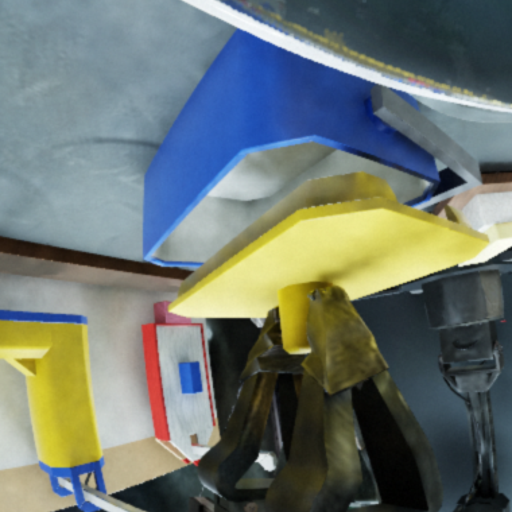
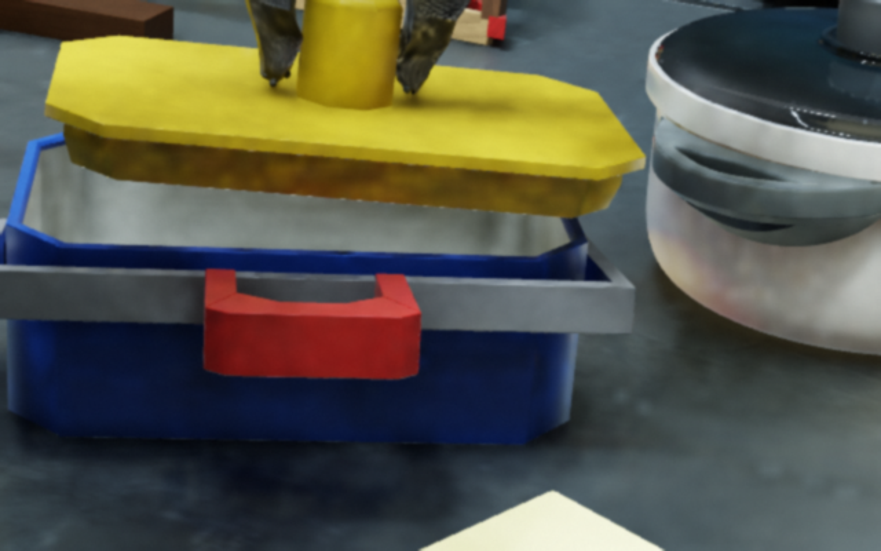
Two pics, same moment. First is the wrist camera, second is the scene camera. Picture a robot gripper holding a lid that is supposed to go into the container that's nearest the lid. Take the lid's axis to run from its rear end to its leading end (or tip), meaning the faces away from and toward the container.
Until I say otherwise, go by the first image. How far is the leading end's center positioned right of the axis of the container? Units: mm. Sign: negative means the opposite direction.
12
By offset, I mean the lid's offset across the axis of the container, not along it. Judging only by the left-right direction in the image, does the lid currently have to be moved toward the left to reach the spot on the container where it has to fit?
Yes
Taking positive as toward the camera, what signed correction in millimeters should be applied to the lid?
-1 mm
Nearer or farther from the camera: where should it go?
farther
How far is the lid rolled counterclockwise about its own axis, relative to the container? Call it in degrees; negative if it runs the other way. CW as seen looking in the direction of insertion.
1
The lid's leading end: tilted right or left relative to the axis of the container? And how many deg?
1° right
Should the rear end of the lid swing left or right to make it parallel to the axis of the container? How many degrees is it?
1° right
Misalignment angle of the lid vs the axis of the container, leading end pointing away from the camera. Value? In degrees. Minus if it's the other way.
5
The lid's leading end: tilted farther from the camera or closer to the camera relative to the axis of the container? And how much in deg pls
5° farther
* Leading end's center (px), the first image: (302, 255)
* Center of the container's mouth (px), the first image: (268, 231)
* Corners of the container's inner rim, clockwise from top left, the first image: (273, 130), (448, 190), (267, 268), (143, 264)
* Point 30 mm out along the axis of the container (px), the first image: (277, 308)
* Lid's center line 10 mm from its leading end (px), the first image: (305, 281)
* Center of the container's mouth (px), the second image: (297, 189)
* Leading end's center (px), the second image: (336, 155)
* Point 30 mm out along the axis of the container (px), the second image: (303, 58)
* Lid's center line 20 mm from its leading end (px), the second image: (346, 64)
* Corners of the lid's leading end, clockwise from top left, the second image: (83, 93), (563, 136), (618, 223), (66, 177)
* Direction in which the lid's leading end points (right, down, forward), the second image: [-0.12, 0.94, 0.32]
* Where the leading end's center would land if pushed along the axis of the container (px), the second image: (334, 204)
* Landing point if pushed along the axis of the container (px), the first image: (298, 226)
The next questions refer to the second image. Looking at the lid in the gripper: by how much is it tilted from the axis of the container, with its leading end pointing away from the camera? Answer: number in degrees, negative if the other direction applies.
-3
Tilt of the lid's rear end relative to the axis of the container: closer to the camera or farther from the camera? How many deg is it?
3° farther
